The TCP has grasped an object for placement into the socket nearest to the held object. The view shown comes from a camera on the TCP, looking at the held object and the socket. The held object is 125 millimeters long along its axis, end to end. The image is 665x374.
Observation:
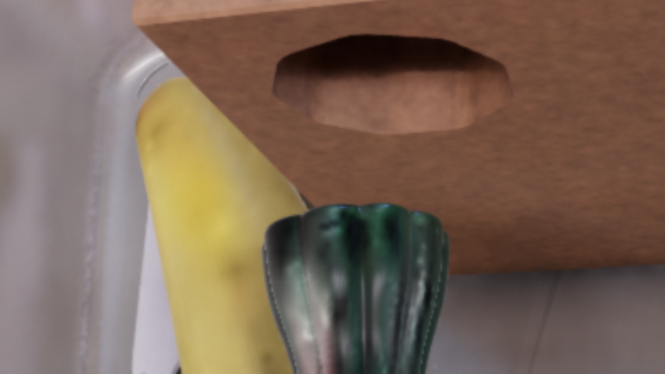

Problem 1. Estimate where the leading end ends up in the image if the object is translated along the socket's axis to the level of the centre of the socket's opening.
(361, 123)
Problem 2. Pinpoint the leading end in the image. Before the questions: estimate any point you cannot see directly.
(357, 227)
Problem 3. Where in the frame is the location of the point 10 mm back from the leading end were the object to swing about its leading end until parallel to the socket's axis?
(353, 307)
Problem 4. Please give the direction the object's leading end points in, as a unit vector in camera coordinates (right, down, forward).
[0.02, -0.89, 0.46]
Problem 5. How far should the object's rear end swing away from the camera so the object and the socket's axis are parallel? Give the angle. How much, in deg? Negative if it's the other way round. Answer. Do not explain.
0
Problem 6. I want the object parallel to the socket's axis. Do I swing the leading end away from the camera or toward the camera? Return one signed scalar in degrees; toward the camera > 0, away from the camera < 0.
0
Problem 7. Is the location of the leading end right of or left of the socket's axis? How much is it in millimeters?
3.6 mm left
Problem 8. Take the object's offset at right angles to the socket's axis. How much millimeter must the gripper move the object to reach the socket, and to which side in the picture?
3.6 mm to the right
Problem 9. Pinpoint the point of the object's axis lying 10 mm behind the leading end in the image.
(354, 307)
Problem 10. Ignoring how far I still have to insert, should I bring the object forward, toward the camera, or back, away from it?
I should bring it forward.
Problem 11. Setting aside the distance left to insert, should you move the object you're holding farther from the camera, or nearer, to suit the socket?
Nearer
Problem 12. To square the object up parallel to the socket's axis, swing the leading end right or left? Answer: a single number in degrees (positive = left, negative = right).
-1
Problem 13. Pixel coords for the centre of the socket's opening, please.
(392, 88)
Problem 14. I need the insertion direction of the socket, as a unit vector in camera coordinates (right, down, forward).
[0.03, -0.89, 0.46]
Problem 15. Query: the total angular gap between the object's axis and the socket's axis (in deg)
1
